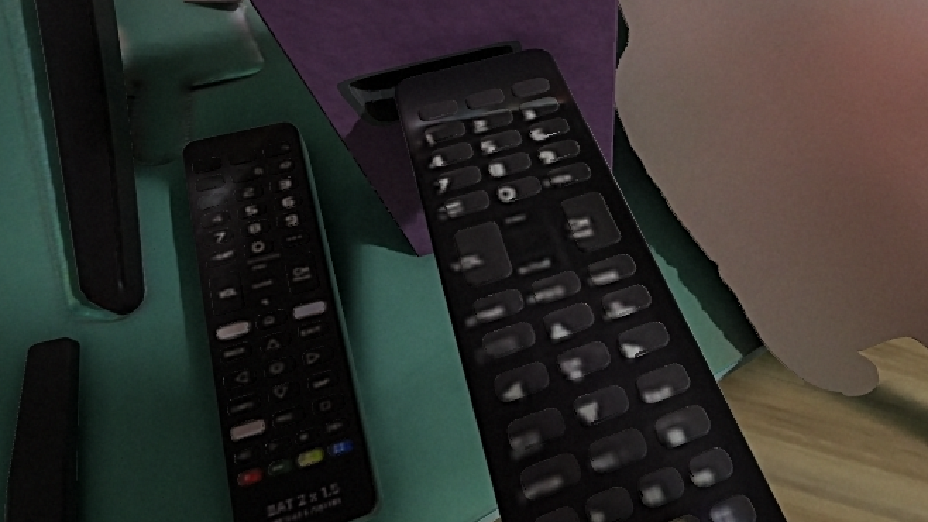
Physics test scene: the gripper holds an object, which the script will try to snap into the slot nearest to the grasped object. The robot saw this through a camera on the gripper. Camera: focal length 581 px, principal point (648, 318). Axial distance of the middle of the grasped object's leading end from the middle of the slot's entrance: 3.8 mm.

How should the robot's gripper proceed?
Tilt the object's tail end 12° farther from the camera, pivoting on its leading end. Shift the object 10.7 mm left. Then slide it straight in.
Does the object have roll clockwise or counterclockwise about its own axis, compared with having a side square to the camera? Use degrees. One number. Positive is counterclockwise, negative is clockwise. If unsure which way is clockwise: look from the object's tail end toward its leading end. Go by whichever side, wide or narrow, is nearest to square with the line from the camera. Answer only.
-3
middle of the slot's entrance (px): (439, 85)
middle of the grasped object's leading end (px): (477, 84)
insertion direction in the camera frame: [-0.37, -0.88, 0.29]
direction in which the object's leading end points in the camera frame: [-0.37, -0.79, 0.49]
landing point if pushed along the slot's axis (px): (474, 75)
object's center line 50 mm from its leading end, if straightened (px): (530, 223)
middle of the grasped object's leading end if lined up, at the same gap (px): (442, 95)
